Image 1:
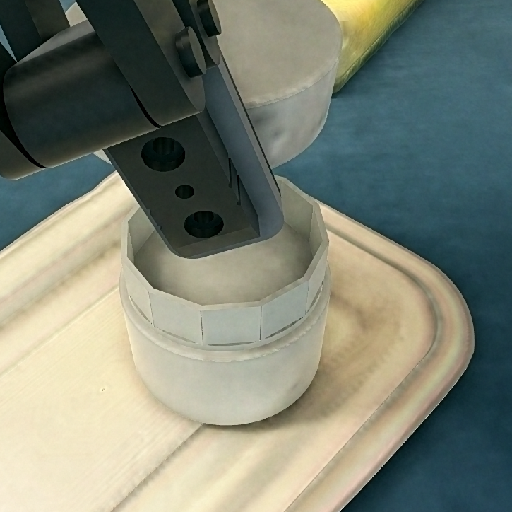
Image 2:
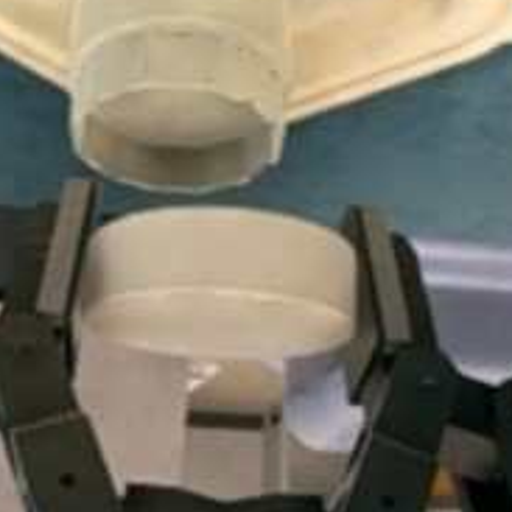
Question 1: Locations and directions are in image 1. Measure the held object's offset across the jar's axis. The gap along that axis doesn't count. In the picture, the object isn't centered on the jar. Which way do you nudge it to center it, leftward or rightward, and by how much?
Rightward, 4 mm
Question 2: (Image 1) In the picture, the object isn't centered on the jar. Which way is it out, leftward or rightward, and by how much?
Leftward, 4 mm
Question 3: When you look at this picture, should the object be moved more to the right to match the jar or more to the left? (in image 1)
right
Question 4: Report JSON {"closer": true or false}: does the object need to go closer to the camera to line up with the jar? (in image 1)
{"closer": true}
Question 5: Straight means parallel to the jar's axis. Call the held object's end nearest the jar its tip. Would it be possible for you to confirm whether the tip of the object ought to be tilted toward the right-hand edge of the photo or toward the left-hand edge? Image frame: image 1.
It ought to be tilted toward the right-hand edge.
